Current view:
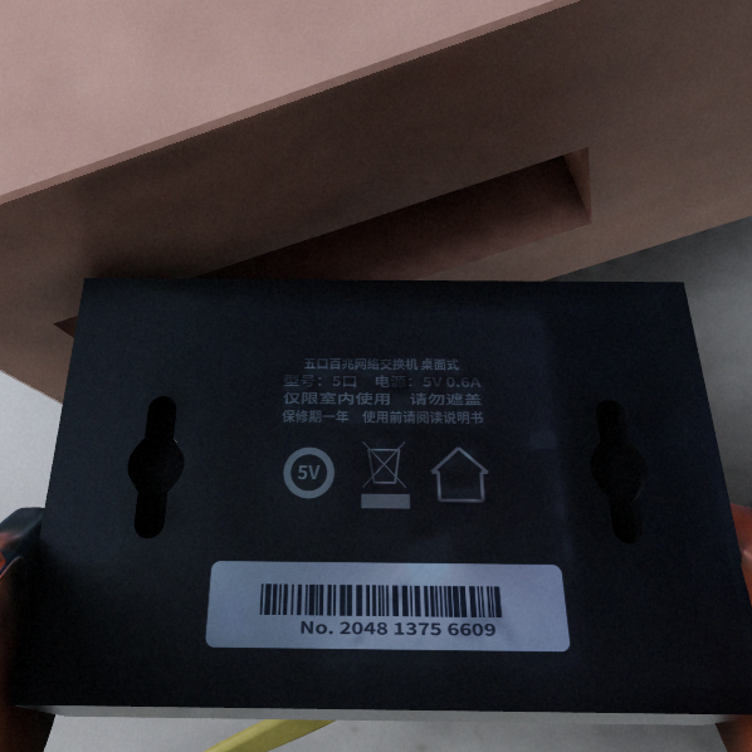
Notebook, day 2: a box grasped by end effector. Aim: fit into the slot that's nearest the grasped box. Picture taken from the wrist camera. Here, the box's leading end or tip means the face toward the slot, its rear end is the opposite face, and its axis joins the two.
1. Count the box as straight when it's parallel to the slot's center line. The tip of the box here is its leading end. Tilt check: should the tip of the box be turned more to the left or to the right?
left
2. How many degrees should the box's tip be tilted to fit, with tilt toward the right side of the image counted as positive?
-13°
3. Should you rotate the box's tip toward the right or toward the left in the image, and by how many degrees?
Toward the left, 13°
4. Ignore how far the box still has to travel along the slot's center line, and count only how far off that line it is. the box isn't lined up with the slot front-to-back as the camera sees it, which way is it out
forward, toward the camera
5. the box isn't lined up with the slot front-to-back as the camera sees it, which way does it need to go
back, away from the camera
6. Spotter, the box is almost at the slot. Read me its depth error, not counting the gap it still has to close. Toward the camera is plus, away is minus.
+3 mm
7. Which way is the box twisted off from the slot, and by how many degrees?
Clockwise, 15°
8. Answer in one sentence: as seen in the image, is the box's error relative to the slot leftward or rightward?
Its error is rightward.
